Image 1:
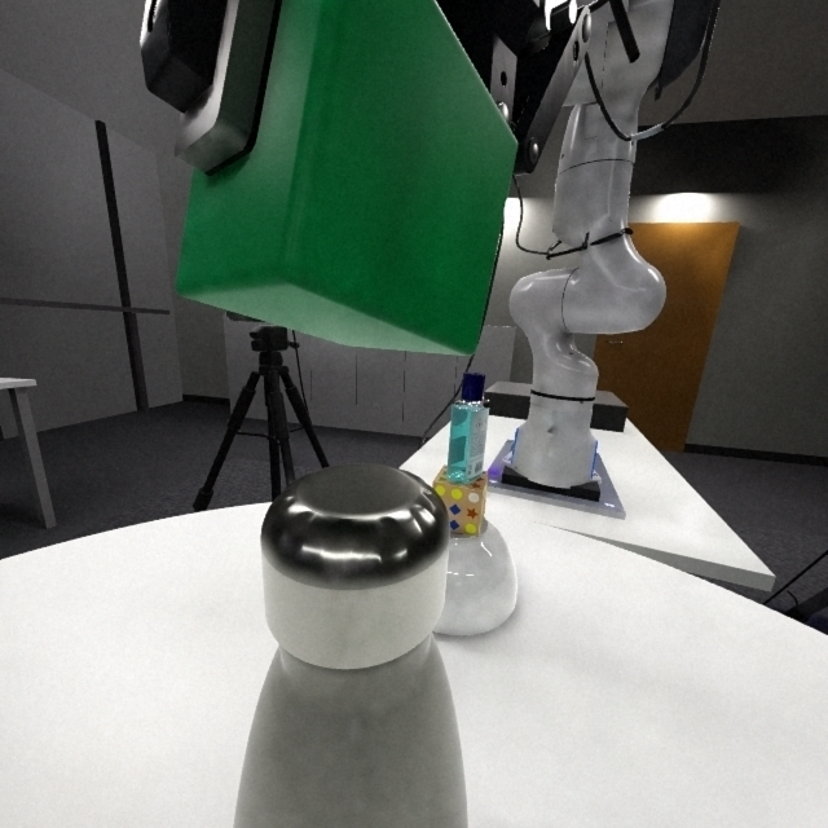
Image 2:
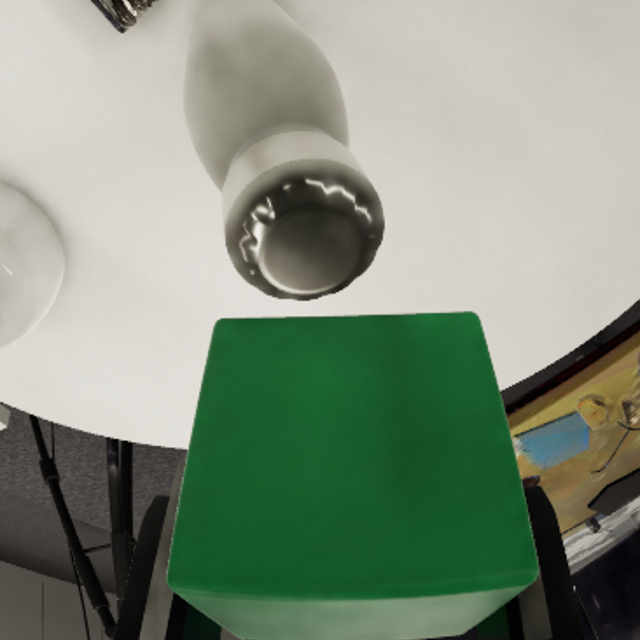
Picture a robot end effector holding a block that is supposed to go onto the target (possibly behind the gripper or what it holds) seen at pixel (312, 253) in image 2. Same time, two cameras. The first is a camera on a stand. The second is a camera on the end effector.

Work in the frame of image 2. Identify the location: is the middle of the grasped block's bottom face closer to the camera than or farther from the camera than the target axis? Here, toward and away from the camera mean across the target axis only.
Farther
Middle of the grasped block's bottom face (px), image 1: [330, 327]
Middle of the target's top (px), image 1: [360, 485]
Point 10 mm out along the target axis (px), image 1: [360, 444]
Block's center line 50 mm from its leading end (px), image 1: [370, 102]
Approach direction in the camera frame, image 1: [-0.05, 0.97, 0.23]
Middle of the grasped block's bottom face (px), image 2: [347, 391]
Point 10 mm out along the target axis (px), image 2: [321, 278]
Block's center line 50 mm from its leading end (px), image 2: [352, 626]
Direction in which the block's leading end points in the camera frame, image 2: [0.01, -0.65, 0.76]
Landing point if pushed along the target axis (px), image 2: [314, 287]
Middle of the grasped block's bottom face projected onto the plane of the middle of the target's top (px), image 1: [331, 470]
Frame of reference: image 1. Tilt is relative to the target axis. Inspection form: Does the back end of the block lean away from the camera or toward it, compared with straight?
The back end leans 8.4° away from the camera.
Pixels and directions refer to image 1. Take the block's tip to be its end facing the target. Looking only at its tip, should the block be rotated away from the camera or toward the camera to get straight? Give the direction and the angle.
Away from the camera, 8.4°
